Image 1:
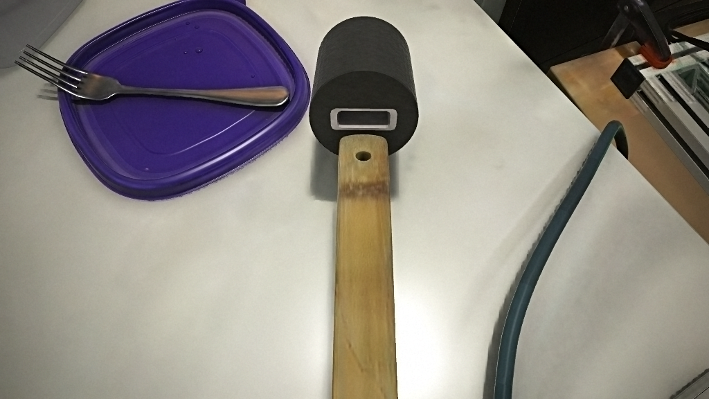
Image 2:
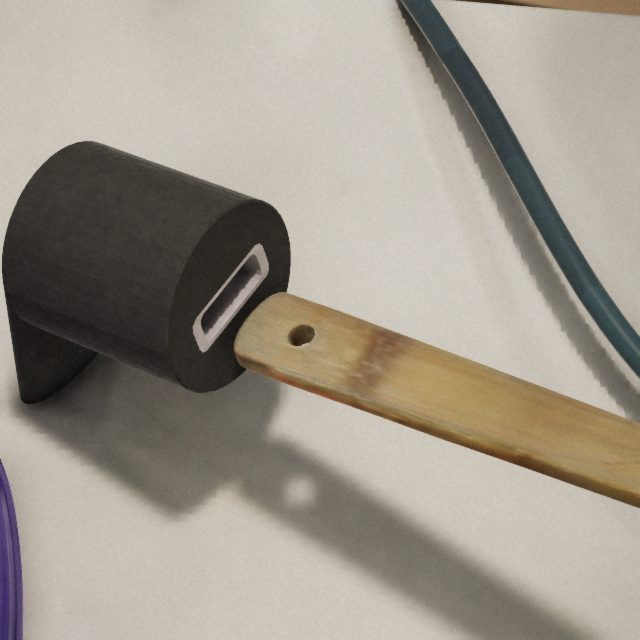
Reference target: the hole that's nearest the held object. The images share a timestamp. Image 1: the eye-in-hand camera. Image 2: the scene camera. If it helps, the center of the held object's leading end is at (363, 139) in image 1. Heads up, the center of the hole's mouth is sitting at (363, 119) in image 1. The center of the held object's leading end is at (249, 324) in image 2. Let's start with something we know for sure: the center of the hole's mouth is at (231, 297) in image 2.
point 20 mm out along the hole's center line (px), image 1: (363, 143)
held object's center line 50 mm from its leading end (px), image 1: (363, 206)
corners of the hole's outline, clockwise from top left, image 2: (254, 250), (263, 275), (208, 344), (198, 319)
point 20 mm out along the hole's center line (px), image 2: (289, 319)
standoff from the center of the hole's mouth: 3.3 mm
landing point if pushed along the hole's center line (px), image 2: (239, 320)
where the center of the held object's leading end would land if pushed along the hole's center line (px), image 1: (363, 135)
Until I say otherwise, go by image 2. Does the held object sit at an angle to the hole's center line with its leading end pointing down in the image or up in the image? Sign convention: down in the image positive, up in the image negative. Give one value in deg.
1
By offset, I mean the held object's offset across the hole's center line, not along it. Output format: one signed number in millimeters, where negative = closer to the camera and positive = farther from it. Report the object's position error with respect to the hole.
8.5
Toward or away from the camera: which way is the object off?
Away from the camera
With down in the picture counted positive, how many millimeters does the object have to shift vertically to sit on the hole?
-5.2 mm
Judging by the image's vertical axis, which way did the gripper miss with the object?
Down
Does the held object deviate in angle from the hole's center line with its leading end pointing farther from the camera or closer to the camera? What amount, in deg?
farther, 1 deg
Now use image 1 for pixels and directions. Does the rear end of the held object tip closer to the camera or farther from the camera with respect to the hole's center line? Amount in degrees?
closer, 1 deg
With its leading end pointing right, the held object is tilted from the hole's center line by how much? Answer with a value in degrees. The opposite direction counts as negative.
0
